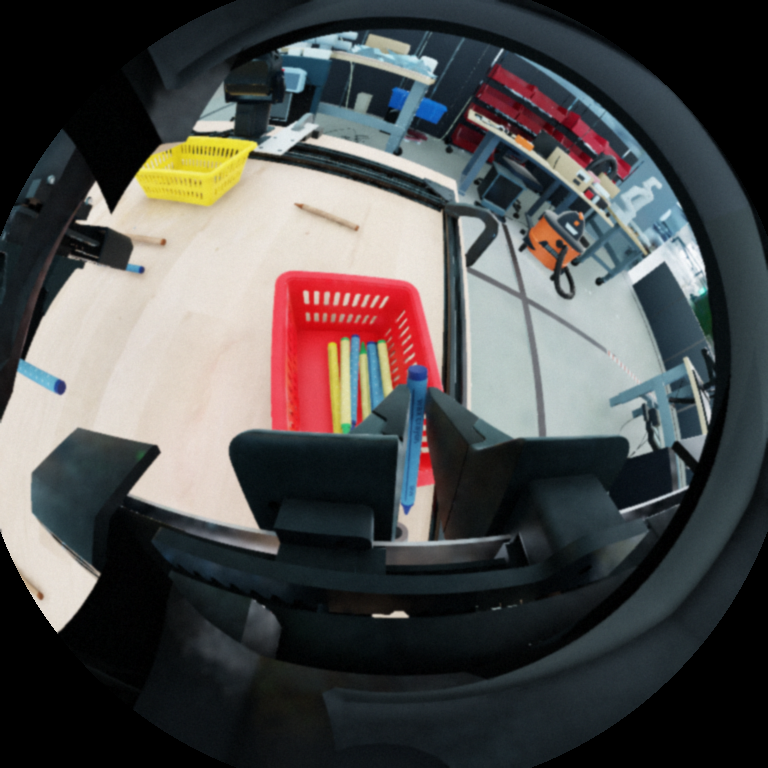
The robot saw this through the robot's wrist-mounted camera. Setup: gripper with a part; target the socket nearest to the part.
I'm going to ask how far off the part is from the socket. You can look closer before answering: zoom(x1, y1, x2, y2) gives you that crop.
zoom(360, 450, 460, 550)
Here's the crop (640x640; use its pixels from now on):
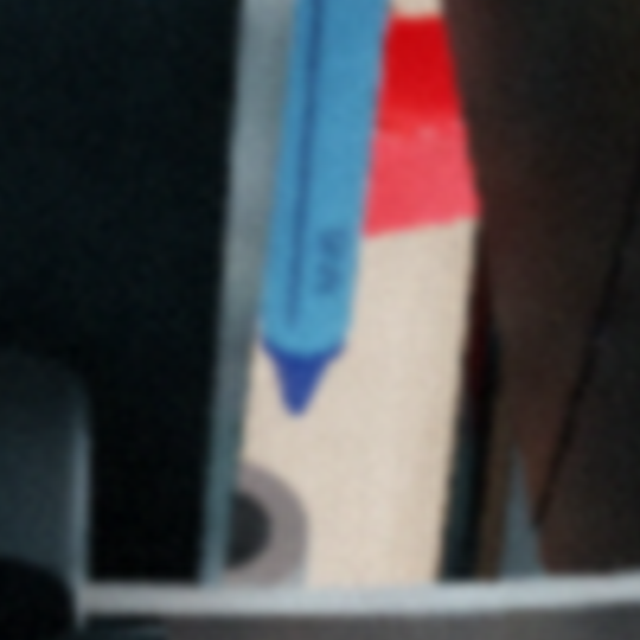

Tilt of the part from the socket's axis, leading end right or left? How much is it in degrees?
left, 0.8°

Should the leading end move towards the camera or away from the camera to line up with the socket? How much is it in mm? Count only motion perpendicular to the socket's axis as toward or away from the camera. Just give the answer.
towards, 7 mm

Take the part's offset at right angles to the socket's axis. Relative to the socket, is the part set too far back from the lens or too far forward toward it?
Too far back from the lens, 7 mm.

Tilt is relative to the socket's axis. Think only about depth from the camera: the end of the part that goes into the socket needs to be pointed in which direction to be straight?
Toward the camera

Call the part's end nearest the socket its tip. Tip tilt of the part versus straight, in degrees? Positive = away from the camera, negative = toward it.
+3.2°
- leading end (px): (295, 408)
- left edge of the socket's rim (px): (166, 525)
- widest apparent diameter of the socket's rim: 105 px
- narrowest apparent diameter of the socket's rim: 83 px
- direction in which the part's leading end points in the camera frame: [0.00, 0.87, 0.49]
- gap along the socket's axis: 10 mm
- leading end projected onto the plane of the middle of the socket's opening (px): (290, 471)
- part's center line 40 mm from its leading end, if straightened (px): (317, 88)
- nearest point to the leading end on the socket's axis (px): (221, 466)
